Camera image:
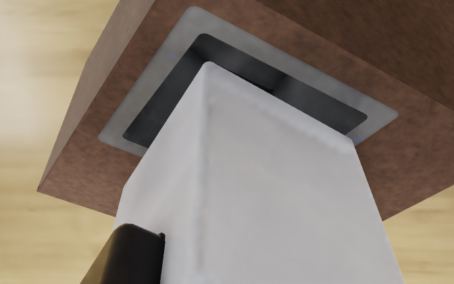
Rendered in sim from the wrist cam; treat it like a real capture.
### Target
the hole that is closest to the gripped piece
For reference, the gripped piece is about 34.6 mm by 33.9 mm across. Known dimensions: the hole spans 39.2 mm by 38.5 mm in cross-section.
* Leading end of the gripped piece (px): [236, 163]
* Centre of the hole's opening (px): [238, 127]
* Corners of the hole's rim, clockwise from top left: [201, 30], [370, 116], [264, 193], [120, 137]
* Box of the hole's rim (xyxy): [120, 30, 370, 193]
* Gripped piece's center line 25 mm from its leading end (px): [239, 255]
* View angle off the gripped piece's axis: 36 degrees
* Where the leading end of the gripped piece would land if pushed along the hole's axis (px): [240, 129]

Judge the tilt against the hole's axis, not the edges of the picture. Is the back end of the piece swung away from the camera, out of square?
No

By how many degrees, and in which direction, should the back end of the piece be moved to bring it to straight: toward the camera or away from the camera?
21°, away from the camera

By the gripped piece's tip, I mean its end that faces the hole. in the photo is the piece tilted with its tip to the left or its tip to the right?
left

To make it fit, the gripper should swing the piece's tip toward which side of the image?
Right

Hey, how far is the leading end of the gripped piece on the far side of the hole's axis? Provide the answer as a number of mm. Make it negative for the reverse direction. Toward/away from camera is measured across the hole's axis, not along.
0.5
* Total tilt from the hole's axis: 21 degrees
